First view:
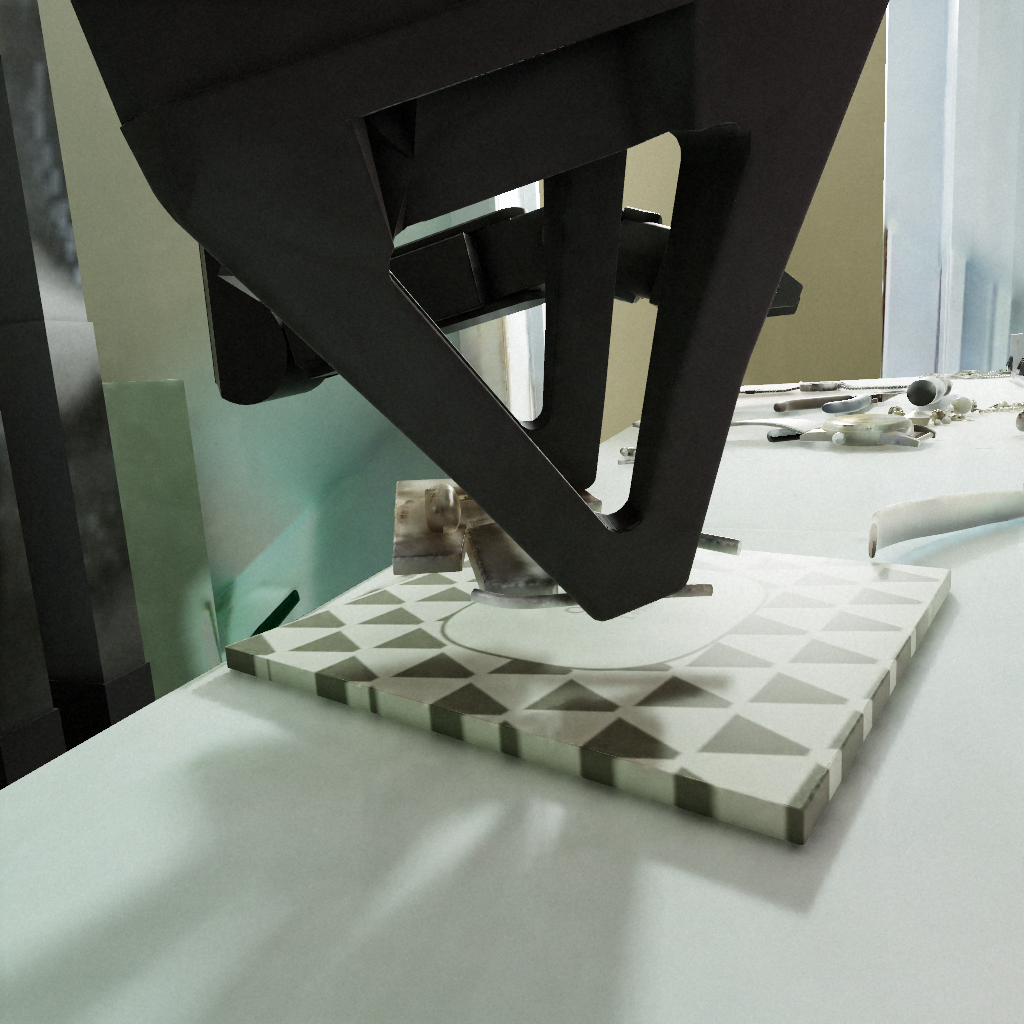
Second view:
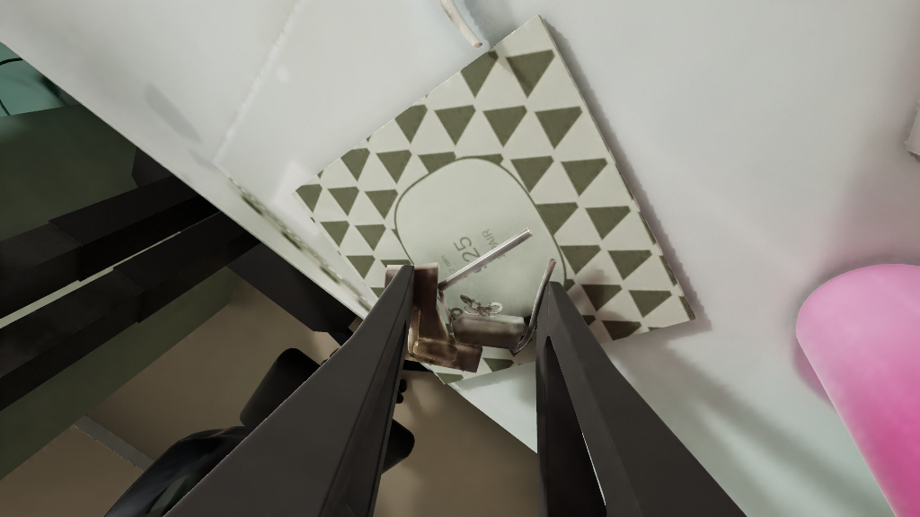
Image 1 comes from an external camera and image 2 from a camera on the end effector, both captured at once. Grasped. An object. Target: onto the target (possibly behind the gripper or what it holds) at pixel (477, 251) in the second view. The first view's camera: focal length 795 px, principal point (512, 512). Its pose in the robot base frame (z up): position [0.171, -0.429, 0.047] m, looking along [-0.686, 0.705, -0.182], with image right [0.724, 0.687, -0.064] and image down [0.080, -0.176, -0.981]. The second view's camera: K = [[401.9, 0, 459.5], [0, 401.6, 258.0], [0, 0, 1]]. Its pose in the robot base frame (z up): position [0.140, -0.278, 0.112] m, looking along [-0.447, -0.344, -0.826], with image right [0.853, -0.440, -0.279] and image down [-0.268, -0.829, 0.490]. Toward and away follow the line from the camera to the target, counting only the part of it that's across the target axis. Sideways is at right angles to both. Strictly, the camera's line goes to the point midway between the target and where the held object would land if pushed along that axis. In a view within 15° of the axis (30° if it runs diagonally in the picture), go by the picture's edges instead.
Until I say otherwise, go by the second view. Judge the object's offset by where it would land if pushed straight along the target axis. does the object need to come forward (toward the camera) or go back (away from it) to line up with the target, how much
forward, 12.8 mm

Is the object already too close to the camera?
No

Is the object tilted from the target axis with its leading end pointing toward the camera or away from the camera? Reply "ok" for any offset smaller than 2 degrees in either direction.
away

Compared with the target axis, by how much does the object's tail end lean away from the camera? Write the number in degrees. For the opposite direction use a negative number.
-5

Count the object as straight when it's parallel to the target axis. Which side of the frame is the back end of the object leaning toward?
Right

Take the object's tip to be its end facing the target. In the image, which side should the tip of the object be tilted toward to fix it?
Right
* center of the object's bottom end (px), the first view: (532, 541)
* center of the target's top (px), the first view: (609, 605)
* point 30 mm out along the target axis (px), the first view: (602, 434)
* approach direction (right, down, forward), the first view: [0.06, 0.98, 0.18]
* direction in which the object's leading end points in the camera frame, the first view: [-0.02, 0.92, 0.40]
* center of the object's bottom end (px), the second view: (461, 307)
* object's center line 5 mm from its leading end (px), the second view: (460, 318)
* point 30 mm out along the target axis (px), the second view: (449, 307)
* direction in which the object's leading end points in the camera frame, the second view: [0.04, -0.50, 0.86]
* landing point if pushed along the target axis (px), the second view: (471, 284)
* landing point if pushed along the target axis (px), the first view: (536, 614)

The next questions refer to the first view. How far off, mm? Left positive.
12.7 mm

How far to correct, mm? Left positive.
-12.7 mm
